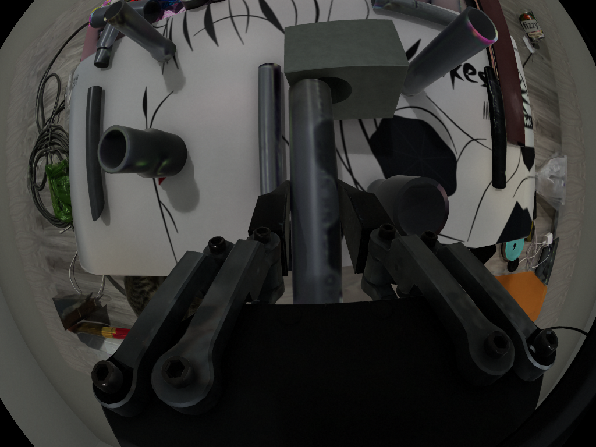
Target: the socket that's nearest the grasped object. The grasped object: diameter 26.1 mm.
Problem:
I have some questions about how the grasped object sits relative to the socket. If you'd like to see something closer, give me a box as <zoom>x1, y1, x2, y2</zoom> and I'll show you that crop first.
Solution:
<zoom>210, 80, 470, 340</zoom>
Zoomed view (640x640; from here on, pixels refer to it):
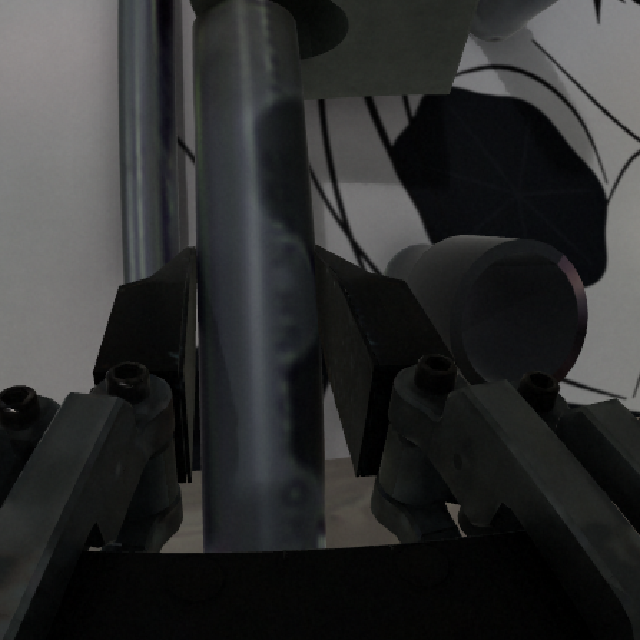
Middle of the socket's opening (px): (289, 29)
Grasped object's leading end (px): (244, 29)
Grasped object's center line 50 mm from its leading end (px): (254, 209)
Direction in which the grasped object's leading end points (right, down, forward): [-0.03, -0.99, 0.11]
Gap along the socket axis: 2.6 mm
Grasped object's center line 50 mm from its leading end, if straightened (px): (252, 210)
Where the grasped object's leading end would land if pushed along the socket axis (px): (243, 21)
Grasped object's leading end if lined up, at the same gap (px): (290, 37)

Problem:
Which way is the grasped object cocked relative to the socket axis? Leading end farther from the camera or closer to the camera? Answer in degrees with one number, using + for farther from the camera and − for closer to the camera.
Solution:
1

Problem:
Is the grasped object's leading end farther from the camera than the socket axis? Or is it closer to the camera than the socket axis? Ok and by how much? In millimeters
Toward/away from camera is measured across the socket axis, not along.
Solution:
Closer, 4.7 mm

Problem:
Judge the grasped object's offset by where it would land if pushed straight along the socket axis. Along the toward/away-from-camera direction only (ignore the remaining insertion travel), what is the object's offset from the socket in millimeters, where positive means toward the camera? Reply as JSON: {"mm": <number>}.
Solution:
{"mm": 4.7}

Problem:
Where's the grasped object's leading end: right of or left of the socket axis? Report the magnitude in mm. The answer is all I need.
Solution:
Left, 11.6 mm

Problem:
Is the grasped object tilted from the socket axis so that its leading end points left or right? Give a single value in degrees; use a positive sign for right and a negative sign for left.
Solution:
0

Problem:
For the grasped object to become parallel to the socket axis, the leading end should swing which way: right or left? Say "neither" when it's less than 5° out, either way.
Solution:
neither
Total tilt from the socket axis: 1°
